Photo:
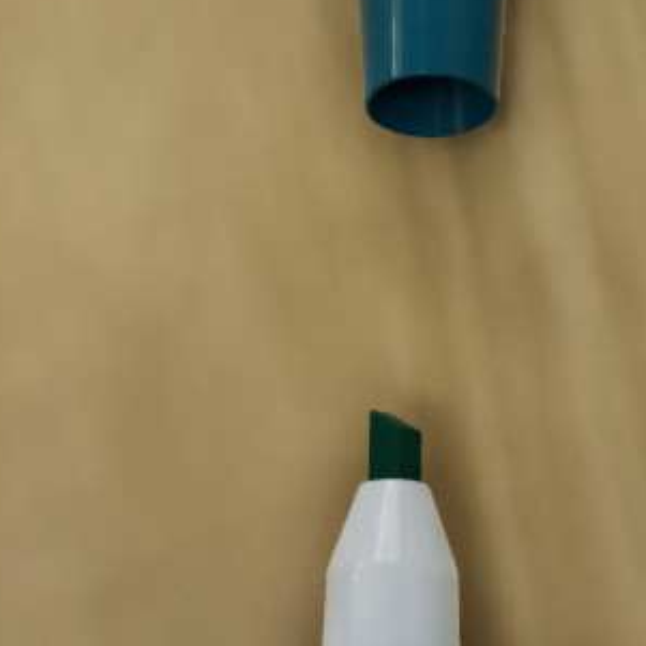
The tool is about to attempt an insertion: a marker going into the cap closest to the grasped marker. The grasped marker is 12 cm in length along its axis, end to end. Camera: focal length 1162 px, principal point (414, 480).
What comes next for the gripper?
Shift the marker 4.0 mm right and 3.5 mm farther from the camera. Then push it straight in.
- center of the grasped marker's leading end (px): (389, 409)
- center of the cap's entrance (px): (431, 107)
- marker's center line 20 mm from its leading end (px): (385, 620)
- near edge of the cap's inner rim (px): (432, 75)
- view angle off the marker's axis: 75.6°
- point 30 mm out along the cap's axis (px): (430, 390)
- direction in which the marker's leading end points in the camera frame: [0.02, -0.98, 0.19]
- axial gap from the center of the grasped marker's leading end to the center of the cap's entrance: 32.7 mm
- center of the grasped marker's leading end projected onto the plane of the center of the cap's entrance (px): (392, 90)
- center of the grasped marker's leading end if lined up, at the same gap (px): (430, 417)
